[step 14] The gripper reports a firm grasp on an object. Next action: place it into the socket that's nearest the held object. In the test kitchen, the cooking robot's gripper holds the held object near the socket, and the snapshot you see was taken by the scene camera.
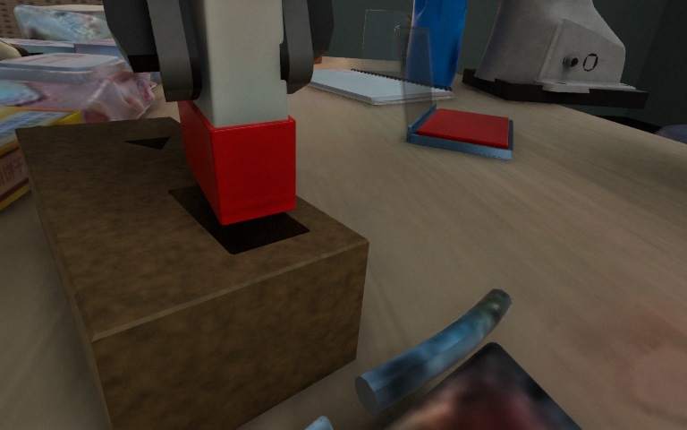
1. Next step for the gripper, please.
Tilt the object's rear end 2 degrees right and 5 degrees away from the camera, pivoting on its lower end. Turn it 10 degrees counterclockwise, as seen from its rear end. Shift the object 1 mm left and 6 mm towards the camera. Then push it straight in.

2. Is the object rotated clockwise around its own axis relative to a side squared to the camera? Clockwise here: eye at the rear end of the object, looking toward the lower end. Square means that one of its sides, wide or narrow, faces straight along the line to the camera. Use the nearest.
No

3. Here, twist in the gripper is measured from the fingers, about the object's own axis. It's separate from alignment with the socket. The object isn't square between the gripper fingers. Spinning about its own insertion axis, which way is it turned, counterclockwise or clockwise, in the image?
counterclockwise

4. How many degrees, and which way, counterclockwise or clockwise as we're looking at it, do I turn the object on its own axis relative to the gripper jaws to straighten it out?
6 degrees clockwise
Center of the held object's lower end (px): (236, 183)
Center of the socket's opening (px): (233, 209)
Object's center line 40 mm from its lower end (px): (221, 14)
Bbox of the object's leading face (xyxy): [186, 151, 297, 226]
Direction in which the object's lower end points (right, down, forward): [-0.06, 0.85, 0.52]
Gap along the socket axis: 5 mm
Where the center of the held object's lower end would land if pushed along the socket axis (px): (237, 199)
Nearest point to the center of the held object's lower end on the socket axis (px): (233, 192)
